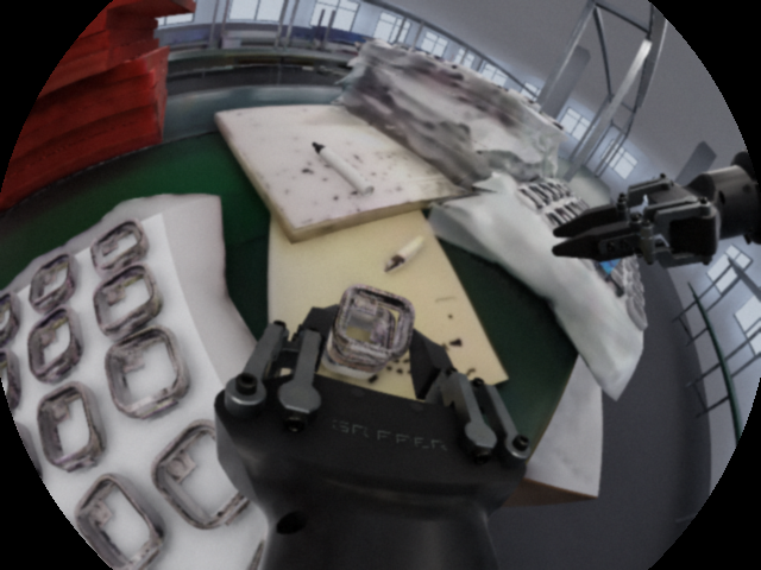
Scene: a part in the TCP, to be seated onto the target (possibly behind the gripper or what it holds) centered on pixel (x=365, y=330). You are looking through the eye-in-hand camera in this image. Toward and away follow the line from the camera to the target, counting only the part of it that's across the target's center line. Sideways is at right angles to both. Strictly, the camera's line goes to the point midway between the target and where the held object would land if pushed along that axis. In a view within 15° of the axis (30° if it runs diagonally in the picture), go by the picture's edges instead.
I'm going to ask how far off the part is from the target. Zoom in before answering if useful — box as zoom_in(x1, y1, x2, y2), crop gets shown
zoom_in(290, 260, 430, 400)
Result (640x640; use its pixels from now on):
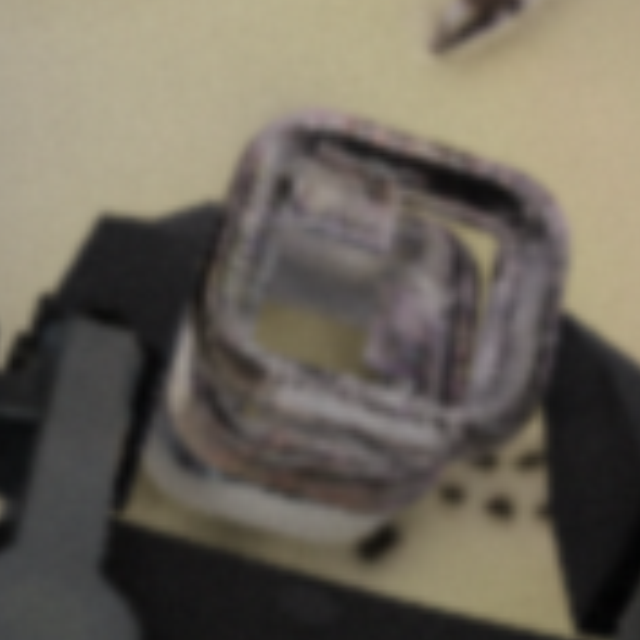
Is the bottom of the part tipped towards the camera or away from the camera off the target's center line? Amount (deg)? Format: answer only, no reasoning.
11° away
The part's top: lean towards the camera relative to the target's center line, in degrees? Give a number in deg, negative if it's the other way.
+11
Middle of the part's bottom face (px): (378, 295)
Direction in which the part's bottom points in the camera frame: [-0.25, 0.47, 0.85]
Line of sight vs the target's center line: 33°
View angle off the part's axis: 24°
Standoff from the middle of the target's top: 9 mm
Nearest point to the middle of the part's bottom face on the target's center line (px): (360, 287)
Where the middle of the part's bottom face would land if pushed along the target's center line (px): (360, 327)
